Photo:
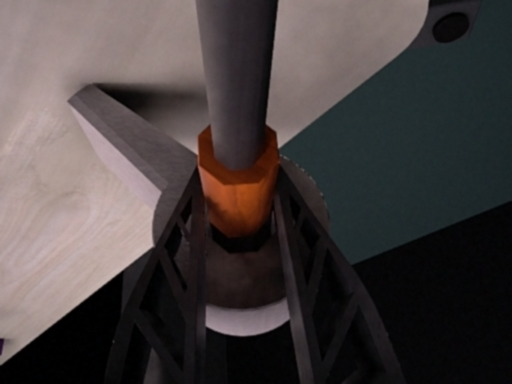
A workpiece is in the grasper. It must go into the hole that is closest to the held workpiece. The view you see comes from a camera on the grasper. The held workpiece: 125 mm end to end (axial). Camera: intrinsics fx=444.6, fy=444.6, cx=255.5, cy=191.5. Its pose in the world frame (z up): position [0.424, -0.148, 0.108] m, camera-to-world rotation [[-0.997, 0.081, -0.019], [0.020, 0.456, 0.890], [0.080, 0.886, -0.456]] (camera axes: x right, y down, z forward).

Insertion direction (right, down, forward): [-0.01, 0.46, 0.89]
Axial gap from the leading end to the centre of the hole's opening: 1.3 mm

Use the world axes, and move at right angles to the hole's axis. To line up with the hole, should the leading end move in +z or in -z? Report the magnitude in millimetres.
+z, 3.3 mm

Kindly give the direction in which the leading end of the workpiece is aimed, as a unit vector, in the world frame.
[0.04, 0.99, -0.10]
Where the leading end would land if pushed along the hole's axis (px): [238, 210]
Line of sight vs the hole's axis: 24°
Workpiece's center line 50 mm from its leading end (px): [237, 120]

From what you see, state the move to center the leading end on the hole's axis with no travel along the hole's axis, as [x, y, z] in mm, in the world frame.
[-0.4, 0.0, 3.3]

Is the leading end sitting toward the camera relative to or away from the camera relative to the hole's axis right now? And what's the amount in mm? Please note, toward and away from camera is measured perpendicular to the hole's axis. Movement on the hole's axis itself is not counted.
Away, 3.3 mm

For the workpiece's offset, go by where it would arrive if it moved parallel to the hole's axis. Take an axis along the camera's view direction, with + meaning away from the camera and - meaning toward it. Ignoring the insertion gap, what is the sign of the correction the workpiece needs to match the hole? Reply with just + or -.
-
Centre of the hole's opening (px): [241, 220]
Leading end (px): [238, 208]

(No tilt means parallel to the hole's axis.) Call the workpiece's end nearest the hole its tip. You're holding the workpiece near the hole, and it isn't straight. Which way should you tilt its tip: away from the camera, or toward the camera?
toward

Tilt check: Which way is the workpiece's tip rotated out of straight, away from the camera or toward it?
The tip is rotated 6° away from the camera.
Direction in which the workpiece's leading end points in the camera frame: [-0.03, 0.37, 0.93]
